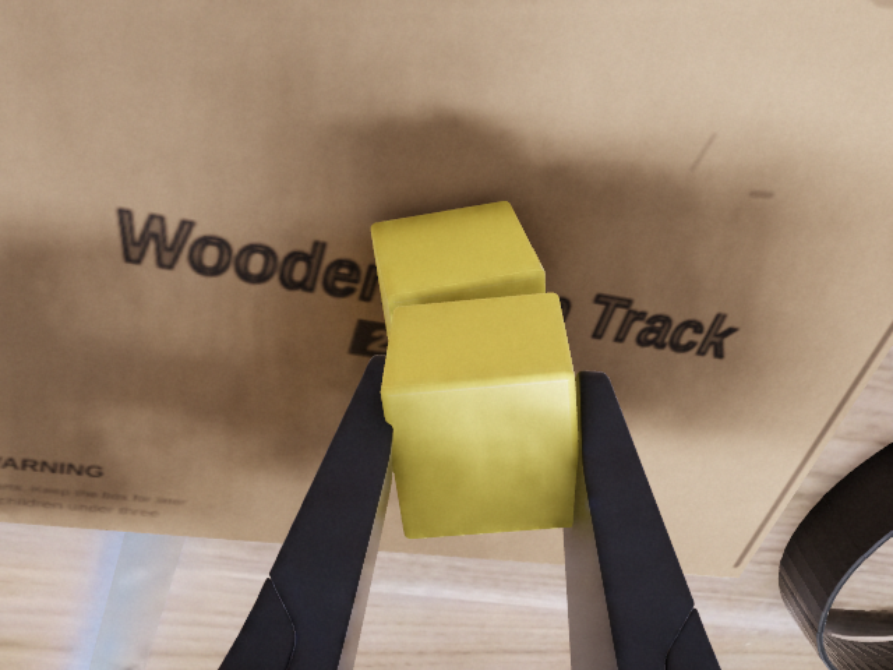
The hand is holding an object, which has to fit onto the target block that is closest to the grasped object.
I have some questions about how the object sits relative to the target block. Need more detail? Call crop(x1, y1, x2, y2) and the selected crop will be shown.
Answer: crop(280, 190, 640, 550)
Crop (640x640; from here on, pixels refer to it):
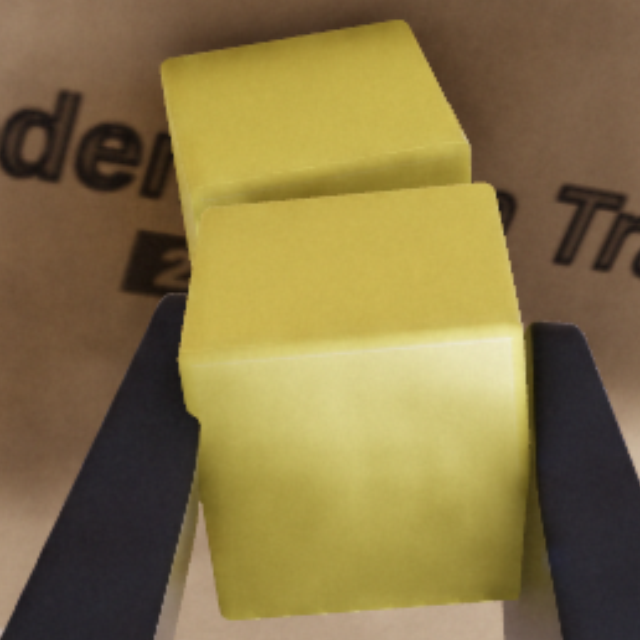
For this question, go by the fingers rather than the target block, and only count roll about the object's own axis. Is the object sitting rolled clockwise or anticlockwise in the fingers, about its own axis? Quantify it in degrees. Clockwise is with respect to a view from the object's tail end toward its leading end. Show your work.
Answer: Across its leading end, its midline runs from (218, 331) to (501, 306)
Square in the fingers, that would run from (217, 308) to (500, 330)
So it's rolled about 11° anticlockwise
Final answer: 11 degrees anticlockwise
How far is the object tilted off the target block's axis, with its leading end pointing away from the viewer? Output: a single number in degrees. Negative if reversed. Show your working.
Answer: Leading end at (359, 319)
20 mm back along its center line: (362, 444)
If it were straight, that would be at (411, 469)
The difference has a component of 33.8 px toward the viewer
At about 9.17 px/mm, that's 33.8 / 9.17 = 3.7 mm
Its tail end leans asin(3.7 / 20) = 11° that way, so its leading end points away from the viewer
Final answer: +11
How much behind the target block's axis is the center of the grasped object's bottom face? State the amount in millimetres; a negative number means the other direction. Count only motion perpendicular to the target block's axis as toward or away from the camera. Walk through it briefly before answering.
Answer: Leading end at (359, 319), target block at (343, 283)
Gap along the axis ≈ 6.3 mm
Pushed straight on, it lands at (344, 278)
Its miss has a component of 3.8 px toward the viewer
Scale that way ≈ 8.56 px/mm
Offset = 3.8 / 8.56 = 0.4 mm
Final answer: -0.4
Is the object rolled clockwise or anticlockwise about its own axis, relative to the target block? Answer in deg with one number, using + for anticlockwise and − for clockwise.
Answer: 0
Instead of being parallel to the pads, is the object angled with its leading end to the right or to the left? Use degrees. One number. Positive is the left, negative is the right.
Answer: 0
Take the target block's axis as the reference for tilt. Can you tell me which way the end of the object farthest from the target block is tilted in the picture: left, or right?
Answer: Left
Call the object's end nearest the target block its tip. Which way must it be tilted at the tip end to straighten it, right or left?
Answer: left
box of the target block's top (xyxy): [189, 142, 481, 412]
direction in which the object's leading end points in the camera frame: [0.02, -0.46, 0.89]
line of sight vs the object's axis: 30 degrees
